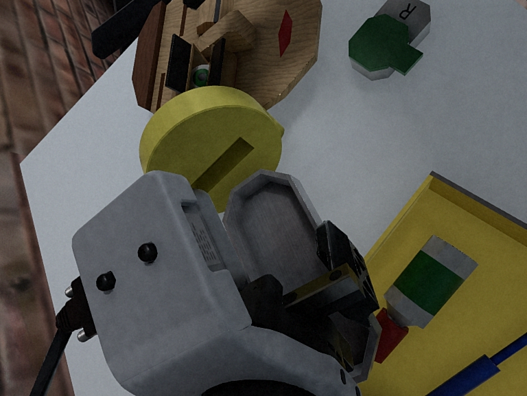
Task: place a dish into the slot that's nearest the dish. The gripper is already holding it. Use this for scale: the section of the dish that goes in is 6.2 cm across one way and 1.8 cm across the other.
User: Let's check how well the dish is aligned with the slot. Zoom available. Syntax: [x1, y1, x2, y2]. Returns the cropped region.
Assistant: [100, 50, 400, 350]
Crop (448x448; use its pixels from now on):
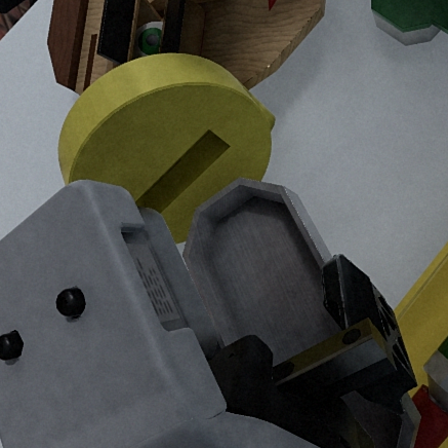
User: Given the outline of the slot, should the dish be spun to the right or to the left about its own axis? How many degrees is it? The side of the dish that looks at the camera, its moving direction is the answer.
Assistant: 0°
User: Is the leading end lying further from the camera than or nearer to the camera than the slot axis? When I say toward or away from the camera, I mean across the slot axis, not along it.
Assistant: nearer
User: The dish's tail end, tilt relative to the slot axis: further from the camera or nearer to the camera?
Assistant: further
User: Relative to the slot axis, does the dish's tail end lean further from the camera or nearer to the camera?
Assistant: further
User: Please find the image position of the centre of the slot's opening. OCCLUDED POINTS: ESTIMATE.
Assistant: (179, 177)
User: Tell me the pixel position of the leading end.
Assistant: (225, 197)
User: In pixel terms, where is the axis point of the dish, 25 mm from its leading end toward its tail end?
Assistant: (245, 238)
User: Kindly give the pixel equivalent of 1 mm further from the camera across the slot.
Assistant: 1.3
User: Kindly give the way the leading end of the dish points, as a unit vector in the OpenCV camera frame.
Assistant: [-0.40, -0.83, 0.38]
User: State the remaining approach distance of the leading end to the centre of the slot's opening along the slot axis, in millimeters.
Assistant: 31.1 mm
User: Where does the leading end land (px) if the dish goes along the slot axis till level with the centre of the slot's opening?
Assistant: (203, 159)
